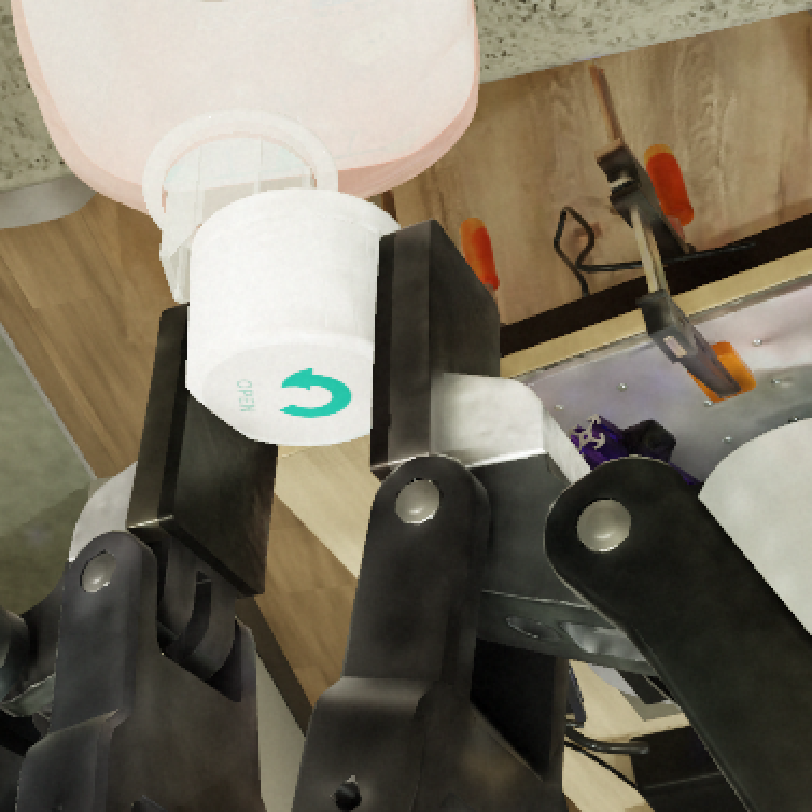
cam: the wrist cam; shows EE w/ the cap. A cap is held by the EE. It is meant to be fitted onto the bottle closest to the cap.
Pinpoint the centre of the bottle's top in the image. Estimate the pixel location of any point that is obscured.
x=241, y=270
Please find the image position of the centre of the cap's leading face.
x=298, y=256
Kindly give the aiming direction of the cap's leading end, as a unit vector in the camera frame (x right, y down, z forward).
[0.06, -0.80, 0.59]
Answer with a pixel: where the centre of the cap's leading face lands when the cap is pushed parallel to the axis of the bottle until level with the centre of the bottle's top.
x=298, y=218
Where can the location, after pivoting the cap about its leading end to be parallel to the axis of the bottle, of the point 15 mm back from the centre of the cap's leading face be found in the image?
x=299, y=332
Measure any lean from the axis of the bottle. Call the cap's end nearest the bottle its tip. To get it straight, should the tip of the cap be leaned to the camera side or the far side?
Lean it 10° to the far side.
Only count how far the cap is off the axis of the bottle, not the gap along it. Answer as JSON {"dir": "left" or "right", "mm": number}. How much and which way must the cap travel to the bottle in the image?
{"dir": "left", "mm": 8.4}
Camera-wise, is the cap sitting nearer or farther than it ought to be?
nearer
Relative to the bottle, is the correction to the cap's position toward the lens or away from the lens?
Away from the lens
